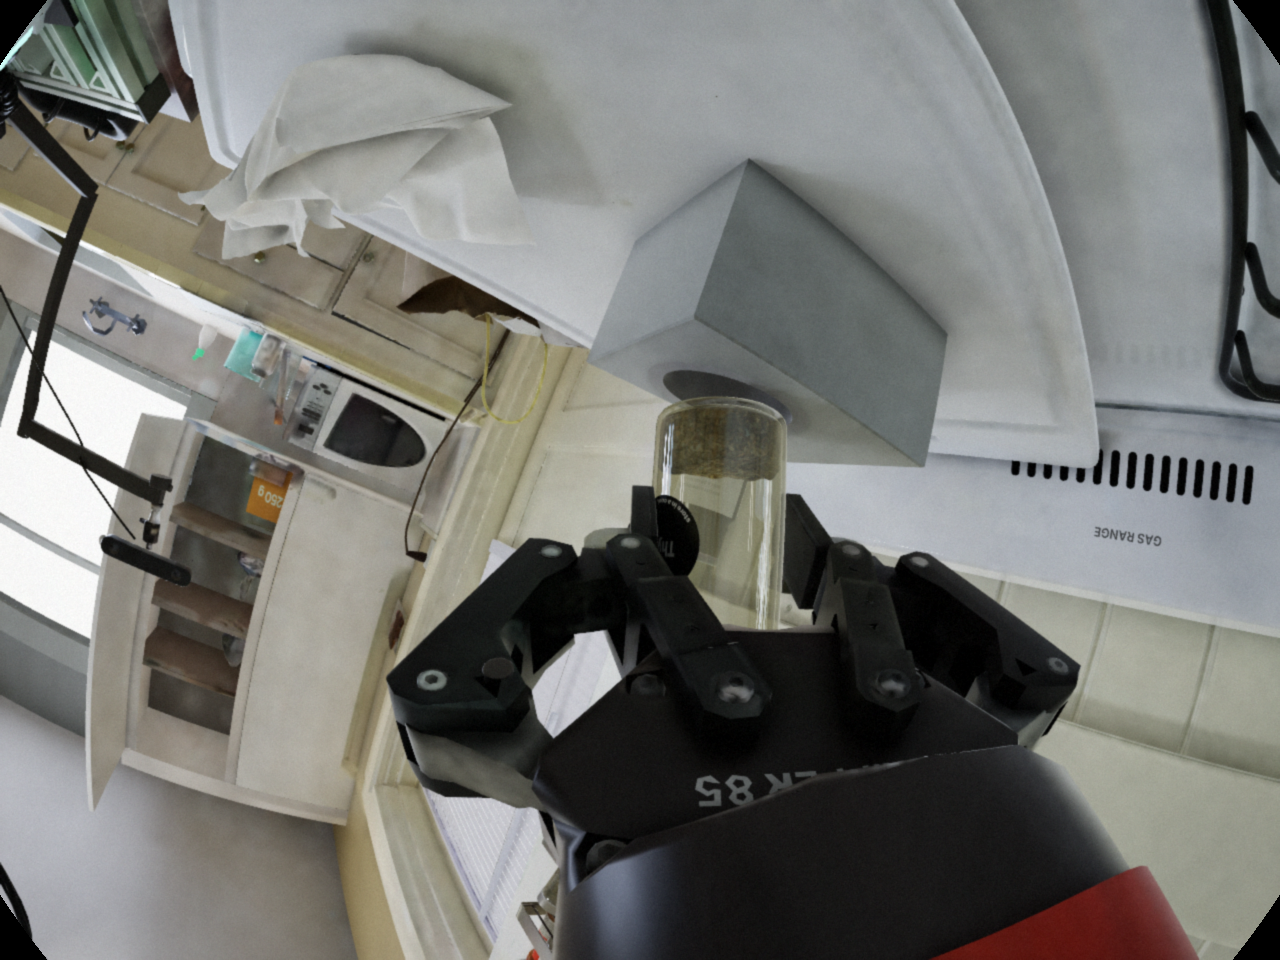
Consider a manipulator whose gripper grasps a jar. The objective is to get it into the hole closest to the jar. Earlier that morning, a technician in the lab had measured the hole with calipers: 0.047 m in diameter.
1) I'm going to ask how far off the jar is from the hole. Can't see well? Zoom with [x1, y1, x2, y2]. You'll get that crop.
[550, 290, 900, 640]
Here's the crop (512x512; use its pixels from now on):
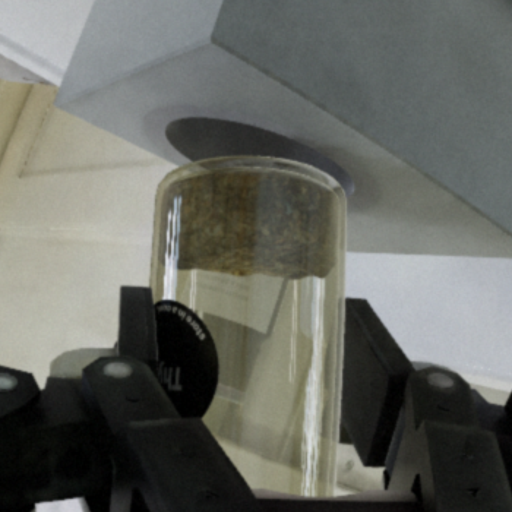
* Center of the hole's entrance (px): (258, 162)
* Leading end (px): (251, 180)
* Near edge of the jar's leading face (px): (259, 151)
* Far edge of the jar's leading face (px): (245, 203)
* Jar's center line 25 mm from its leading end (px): (247, 289)
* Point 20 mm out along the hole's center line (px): (233, 241)
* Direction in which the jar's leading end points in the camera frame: [0.07, -0.98, 0.16]
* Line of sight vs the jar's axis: 73 degrees
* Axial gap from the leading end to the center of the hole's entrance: 6.5 mm
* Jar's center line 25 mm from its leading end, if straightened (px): (218, 284)
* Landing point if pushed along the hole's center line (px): (259, 154)
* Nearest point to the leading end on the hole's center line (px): (250, 187)

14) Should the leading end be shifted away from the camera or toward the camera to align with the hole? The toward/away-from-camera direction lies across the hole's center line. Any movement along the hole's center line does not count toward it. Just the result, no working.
Away

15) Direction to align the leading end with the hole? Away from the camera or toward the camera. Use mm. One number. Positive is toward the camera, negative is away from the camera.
-5.9

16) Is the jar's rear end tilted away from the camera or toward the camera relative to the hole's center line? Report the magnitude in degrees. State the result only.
Toward, 2 degrees

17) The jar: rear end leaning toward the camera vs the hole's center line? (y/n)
Yes

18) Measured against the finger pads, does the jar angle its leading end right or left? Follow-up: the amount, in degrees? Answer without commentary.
Right, 1 degree

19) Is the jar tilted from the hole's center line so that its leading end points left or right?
Left
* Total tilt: 15 degrees
